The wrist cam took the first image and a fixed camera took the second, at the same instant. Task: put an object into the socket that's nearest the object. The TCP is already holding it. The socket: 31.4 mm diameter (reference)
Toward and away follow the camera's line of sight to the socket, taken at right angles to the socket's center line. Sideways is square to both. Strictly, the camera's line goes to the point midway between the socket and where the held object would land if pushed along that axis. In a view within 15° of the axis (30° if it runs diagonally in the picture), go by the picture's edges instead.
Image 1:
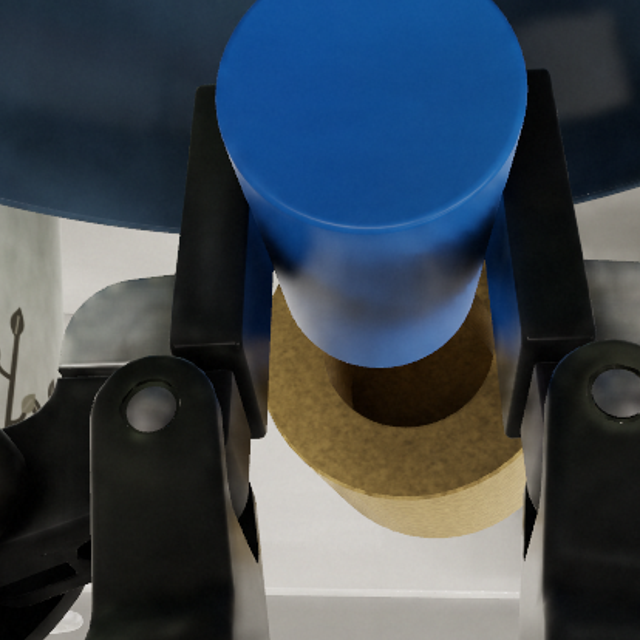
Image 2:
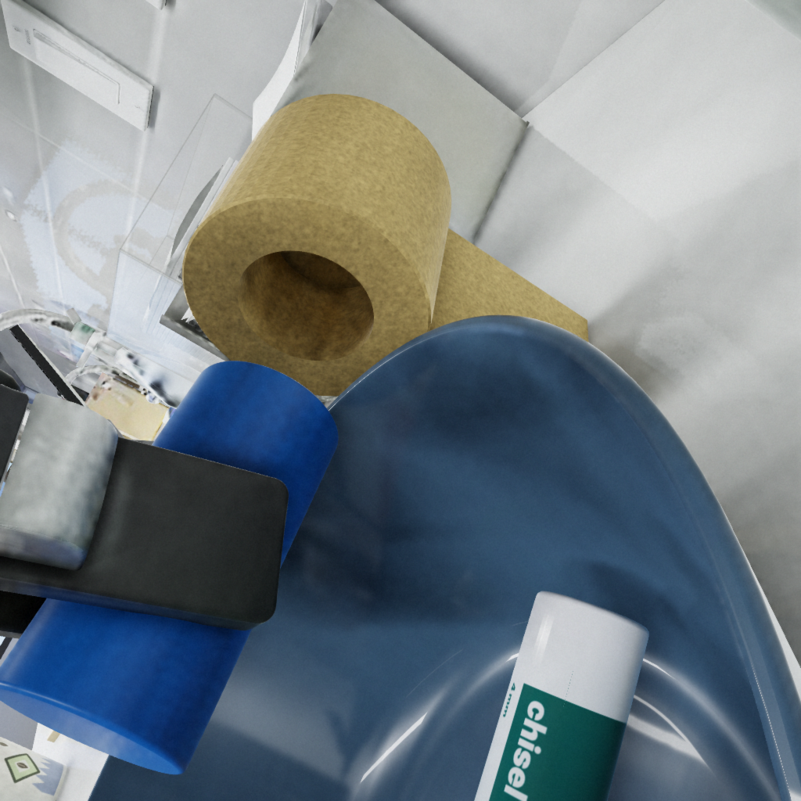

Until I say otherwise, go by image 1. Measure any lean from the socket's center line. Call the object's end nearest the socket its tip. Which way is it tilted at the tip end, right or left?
left
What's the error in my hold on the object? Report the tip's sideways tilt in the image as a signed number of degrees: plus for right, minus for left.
-5.5°
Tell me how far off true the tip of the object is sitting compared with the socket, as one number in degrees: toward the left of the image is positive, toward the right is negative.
5.5°
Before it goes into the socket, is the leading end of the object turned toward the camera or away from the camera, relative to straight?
away
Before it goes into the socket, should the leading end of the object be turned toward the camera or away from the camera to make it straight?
toward
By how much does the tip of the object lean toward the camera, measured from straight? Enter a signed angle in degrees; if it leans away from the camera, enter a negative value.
-8.1°
